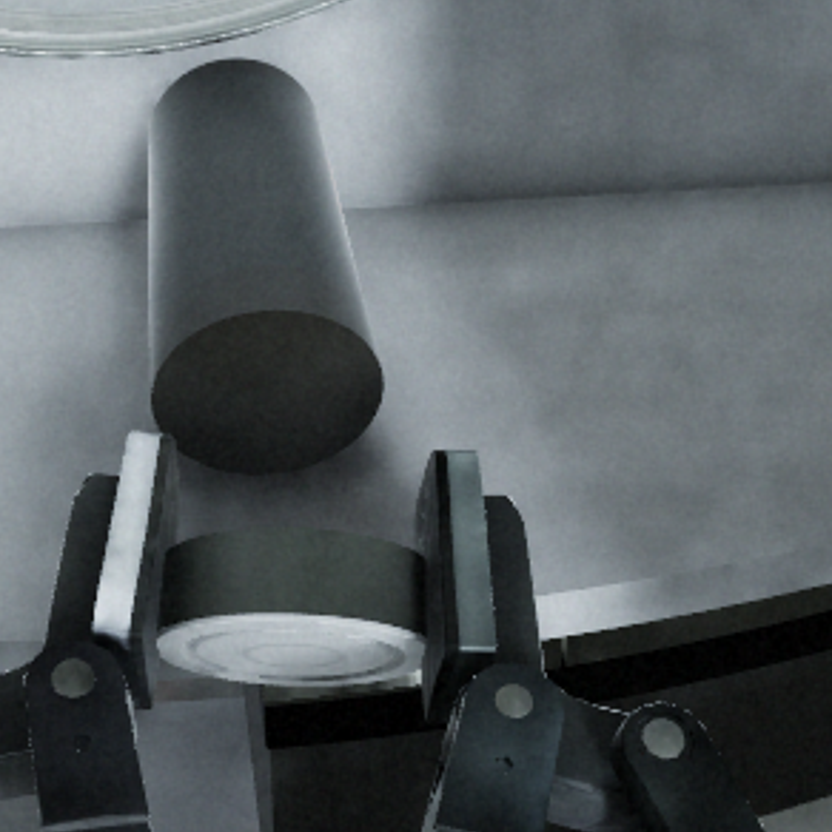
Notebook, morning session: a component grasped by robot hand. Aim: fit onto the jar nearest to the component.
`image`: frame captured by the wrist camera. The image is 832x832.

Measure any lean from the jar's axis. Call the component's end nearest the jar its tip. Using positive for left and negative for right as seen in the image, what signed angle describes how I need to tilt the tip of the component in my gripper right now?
10°
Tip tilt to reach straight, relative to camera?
17° away from the camera.
